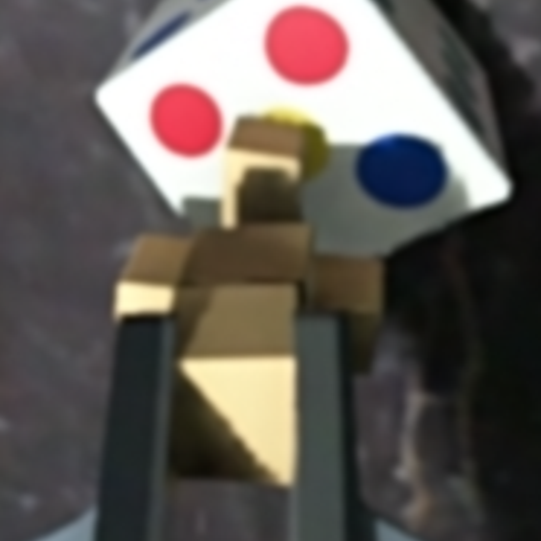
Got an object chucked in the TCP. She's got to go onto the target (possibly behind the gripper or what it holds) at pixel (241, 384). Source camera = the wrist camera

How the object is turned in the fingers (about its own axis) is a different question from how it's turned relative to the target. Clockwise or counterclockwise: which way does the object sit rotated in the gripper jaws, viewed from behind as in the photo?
Counterclockwise
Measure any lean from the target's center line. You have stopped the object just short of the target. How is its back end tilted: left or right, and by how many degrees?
Right, 7°
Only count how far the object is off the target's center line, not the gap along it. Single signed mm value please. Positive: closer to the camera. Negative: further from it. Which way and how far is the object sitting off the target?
8.5
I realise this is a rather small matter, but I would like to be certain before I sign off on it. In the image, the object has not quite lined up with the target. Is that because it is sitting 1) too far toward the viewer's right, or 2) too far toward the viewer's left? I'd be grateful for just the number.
2
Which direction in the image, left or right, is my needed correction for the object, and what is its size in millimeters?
Right, 2.0 mm
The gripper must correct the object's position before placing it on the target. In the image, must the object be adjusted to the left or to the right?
To the right
